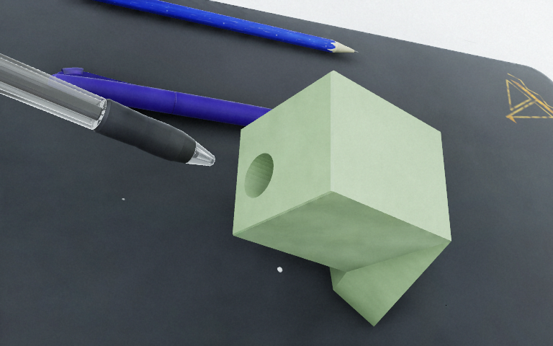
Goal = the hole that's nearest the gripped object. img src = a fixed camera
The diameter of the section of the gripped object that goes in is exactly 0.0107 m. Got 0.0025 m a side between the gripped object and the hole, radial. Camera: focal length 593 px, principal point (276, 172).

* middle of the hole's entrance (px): (258, 175)
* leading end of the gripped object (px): (212, 161)
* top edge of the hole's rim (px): (267, 153)
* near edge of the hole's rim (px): (270, 180)
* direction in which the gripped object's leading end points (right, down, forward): [0.77, 0.33, 0.55]

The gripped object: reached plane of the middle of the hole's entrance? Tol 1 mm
no
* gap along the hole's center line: 0.014 m
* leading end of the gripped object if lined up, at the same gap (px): (224, 161)
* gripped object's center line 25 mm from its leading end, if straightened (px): (144, 134)
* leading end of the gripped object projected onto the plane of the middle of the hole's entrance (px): (245, 174)

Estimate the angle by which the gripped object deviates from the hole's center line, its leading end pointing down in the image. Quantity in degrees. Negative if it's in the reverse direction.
0.8

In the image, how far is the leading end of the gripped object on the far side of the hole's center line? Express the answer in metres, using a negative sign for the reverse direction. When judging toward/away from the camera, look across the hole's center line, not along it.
0.008
